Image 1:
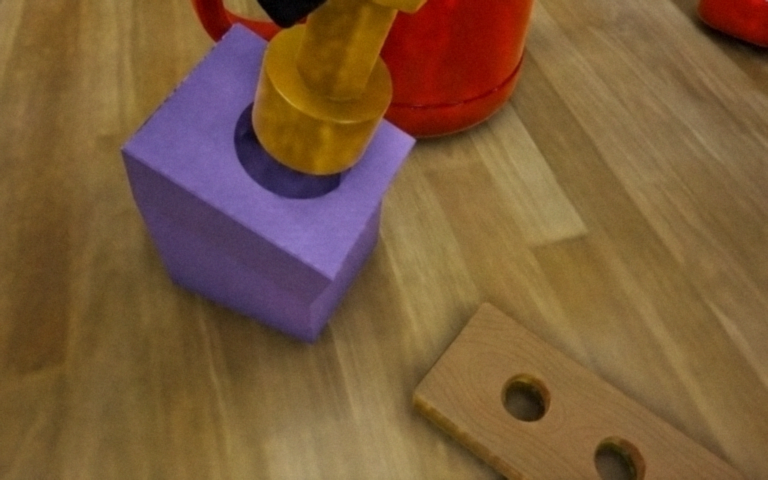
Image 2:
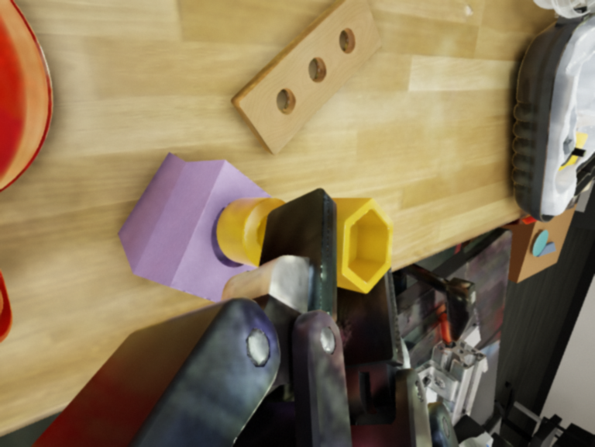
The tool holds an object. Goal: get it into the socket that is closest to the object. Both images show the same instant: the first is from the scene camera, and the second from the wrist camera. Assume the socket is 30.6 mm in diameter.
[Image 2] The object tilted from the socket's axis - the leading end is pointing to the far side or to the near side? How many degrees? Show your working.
If it were straight, the object would be seen about 43° from end-on
It's seen about 34° from end-on
Its tail end leans 43 - 34 = 9° to the near side, so its leading end points to the far side
=> Far side, 9°
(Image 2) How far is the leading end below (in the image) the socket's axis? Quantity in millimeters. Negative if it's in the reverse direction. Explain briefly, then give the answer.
Leading end at (245, 230), socket at (238, 234)
Gap along the axis ≈ 6.4 mm
Pushed straight in, it lands at (235, 228)
Its miss has a component of 4.9 px toward the top of the picture
Scale that way ≈ 2.19 px/mm
Offset = 4.9 / 2.19 = 2.2 mm
=> -2.2
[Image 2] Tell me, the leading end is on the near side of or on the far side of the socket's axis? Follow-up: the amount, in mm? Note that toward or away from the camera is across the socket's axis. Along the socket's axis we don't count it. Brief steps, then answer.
Image 2: leading end at (245, 230), socket at (238, 234)
Image 1: leading end at (311, 127), socket at (296, 143)
Let g be the gap along the axis, d the offset away from image 2's camera, and s the offset downward in image 2
s ≈ -2.2 mm
In image 2 it looks 2.7 mm out along the axis: 0.67 g + 0.74 d + 0.01 s = 2.7
In image 1 it looks 5.1 mm out along the axis: 0.49 g - 0.87 d - 0.05 s = 5.1
Solving: g = 6.4 mm, d = -2.1 mm
=> Near side, 2.1 mm
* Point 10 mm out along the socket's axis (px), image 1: (302, 124)
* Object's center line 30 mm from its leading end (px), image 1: (343, 34)
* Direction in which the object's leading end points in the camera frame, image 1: [-0.33, 0.45, 0.83]
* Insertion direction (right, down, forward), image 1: [-0.31, 0.31, 0.90]
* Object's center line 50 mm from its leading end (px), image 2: (329, 241)
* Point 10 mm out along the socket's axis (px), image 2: (253, 236)
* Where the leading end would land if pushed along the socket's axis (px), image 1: (306, 139)
